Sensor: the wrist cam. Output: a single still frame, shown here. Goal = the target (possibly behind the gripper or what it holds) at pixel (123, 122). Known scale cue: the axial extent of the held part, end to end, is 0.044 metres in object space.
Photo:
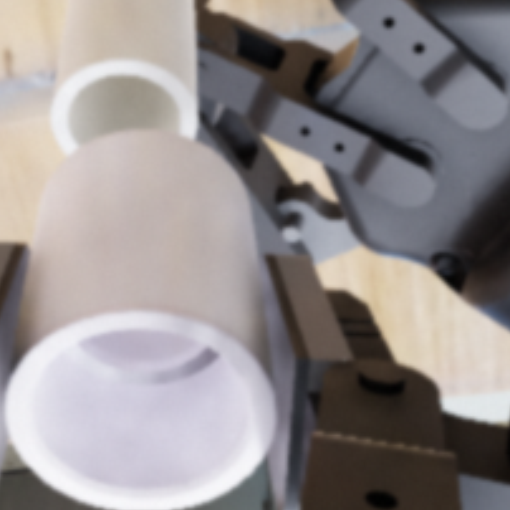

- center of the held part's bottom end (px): (144, 220)
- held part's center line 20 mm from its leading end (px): (142, 298)
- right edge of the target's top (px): (198, 126)
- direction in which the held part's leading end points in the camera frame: [0.04, -0.49, 0.87]

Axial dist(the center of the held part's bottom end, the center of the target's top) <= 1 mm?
no
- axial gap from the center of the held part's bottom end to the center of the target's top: 28.0 mm
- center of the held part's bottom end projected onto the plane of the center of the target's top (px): (148, 115)

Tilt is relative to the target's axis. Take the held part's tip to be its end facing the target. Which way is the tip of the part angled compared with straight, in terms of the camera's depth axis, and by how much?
Away from the camera, 8°

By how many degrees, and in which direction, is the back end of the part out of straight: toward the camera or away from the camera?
8°, toward the camera

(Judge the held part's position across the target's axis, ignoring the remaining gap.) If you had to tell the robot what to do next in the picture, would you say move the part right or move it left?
I'd say move it left.

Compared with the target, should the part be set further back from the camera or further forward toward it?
Further back

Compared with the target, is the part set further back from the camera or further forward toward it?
Further forward
